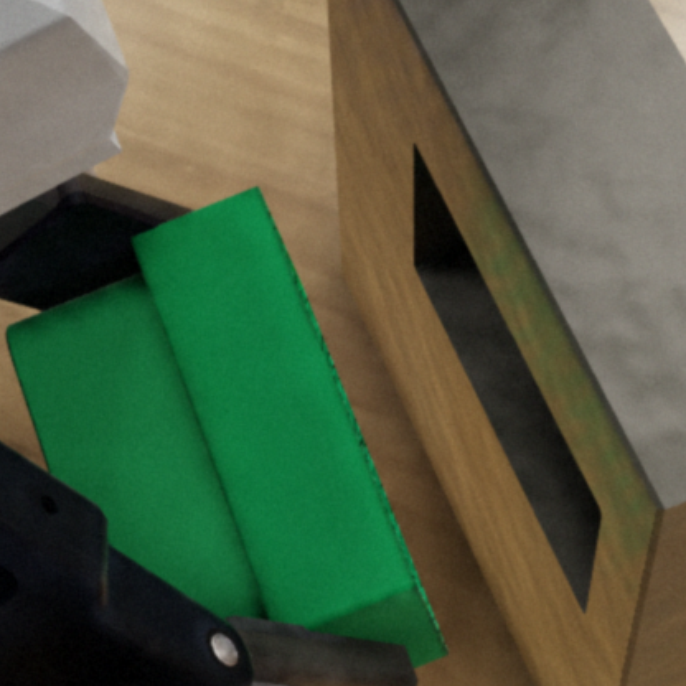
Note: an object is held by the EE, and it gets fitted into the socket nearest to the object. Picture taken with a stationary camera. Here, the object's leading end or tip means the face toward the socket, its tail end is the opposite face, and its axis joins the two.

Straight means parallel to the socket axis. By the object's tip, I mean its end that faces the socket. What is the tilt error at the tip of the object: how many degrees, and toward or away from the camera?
10.3° toward the camera
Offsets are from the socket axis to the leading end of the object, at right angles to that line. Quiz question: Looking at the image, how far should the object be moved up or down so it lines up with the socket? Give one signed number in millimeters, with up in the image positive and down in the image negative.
-1.1 mm
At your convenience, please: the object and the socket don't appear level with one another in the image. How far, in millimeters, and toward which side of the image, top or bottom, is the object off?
Toward the top, 1.1 mm
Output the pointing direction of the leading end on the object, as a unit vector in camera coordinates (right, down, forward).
[0.93, -0.38, 0.05]
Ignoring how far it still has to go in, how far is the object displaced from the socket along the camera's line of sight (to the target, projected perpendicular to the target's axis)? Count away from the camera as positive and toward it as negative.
-1.6 mm
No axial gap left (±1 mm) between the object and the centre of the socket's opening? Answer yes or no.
No
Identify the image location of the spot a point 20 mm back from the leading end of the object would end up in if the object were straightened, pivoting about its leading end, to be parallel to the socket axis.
(216,469)
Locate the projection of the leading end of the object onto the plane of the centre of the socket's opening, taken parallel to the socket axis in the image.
(499,370)
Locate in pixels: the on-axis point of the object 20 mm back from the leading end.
(218,475)
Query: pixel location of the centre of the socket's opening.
(499,378)
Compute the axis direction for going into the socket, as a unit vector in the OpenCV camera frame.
[0.92, -0.33, 0.23]
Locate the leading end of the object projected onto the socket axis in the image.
(355,429)
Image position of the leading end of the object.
(354,421)
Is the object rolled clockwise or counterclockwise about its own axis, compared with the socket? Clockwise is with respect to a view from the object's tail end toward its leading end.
Clockwise
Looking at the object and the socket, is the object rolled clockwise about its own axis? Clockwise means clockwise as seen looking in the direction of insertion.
Yes
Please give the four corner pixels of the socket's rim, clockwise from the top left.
(413,139), (602,512), (585,617), (413,266)
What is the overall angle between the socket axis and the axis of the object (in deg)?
10.6
